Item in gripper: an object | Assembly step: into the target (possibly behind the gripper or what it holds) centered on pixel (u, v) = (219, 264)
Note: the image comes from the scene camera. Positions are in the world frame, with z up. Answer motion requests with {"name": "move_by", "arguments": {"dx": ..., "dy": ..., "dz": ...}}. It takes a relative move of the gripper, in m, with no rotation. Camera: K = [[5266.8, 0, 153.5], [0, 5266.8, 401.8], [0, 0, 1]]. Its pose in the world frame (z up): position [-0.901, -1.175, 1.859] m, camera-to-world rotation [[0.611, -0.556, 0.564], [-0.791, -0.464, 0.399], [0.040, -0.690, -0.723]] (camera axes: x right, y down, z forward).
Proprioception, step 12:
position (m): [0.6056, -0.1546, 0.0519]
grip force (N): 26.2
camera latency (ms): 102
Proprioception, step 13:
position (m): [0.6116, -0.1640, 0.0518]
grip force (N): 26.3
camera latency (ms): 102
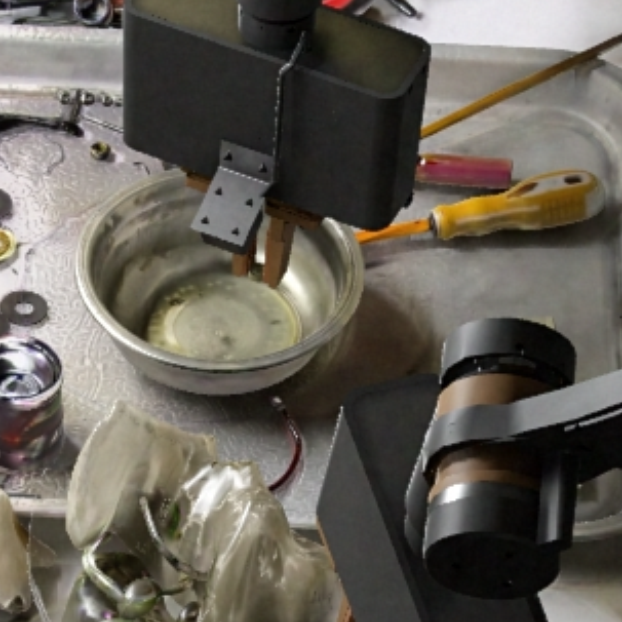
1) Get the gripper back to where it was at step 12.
{"name": "move_by", "arguments": {"dx": -0.0060, "dy": 0.0094, "dz": 0.0001}}
